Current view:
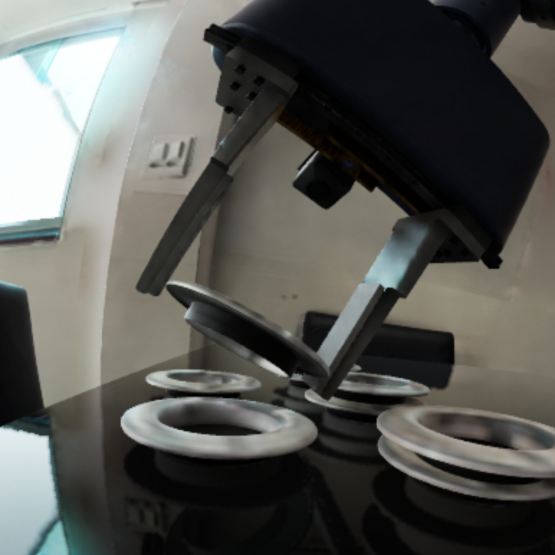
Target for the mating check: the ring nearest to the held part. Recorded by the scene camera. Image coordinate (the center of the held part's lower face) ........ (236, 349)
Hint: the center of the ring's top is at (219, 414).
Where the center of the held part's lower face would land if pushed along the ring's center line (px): (232, 409)

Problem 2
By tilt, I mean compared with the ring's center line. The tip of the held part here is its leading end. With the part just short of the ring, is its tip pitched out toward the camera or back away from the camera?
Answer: Out toward the camera

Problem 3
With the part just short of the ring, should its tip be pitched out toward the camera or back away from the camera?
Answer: Back away from the camera

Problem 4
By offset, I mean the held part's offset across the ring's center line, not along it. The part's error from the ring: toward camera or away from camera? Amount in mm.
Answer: Away from camera, 9.3 mm.

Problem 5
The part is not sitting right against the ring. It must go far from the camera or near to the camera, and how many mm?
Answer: Near to the camera, by 9.3 mm.
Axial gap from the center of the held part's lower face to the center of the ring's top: 2.16 cm

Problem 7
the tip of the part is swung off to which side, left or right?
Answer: left
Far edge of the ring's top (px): (222, 395)
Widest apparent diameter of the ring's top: 189 px
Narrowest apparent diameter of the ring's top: 50 px
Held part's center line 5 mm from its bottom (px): (243, 337)
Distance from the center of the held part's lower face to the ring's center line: 1.02 cm
